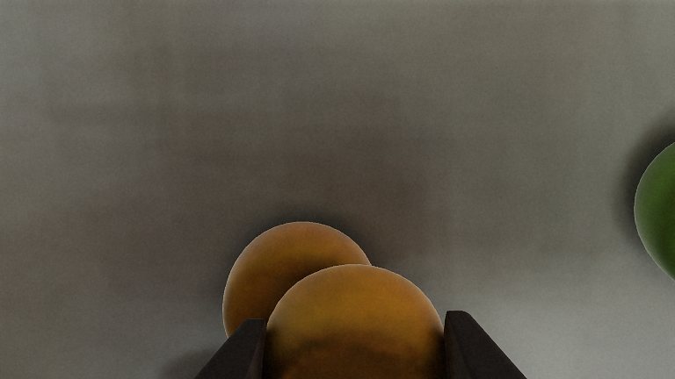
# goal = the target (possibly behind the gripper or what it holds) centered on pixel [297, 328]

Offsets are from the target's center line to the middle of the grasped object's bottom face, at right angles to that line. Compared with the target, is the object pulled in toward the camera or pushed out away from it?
Pulled in

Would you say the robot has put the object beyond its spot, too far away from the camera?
No

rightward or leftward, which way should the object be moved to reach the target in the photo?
leftward

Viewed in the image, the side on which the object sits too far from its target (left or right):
Right

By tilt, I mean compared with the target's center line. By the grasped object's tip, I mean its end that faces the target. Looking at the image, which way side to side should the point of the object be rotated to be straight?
Right

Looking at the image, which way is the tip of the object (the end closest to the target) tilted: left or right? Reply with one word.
left

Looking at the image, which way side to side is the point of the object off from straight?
Left

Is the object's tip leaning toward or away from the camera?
It's leaning toward the camera.

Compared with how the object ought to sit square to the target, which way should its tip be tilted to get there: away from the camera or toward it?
Away from the camera
